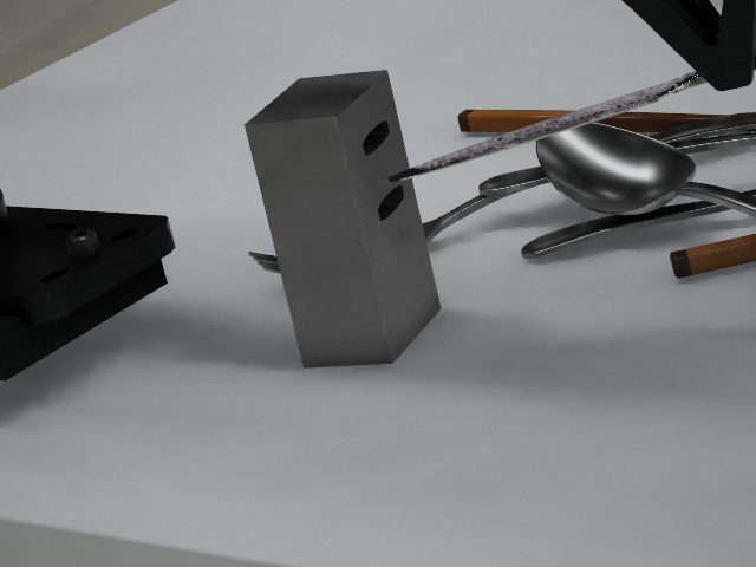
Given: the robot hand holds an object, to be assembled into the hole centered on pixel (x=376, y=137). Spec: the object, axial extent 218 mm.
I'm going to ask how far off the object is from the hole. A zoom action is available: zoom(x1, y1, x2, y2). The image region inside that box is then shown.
zoom(300, 50, 560, 310)
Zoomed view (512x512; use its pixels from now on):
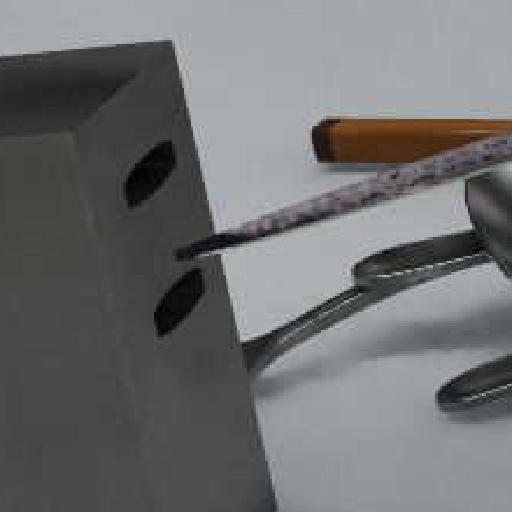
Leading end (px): [173, 255]
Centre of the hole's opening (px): [150, 173]
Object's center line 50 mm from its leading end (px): [446, 169]
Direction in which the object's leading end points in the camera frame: [-0.85, 0.25, 0.46]
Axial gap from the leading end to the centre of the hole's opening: 0.0056 m
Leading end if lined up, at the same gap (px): [181, 170]
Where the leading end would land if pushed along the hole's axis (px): [141, 258]

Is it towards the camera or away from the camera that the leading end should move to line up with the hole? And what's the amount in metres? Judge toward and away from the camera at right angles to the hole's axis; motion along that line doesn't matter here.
Away, 0.0061 m

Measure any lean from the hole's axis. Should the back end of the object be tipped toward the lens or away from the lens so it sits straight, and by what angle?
Away from the lens, 2.5°

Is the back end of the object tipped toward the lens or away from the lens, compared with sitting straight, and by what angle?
Toward the lens, 2.5°

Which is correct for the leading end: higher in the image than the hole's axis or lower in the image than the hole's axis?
Lower

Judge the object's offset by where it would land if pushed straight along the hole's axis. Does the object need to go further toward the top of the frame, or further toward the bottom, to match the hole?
Further toward the top

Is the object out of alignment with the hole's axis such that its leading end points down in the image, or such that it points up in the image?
Down
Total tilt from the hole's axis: 11.8 degrees
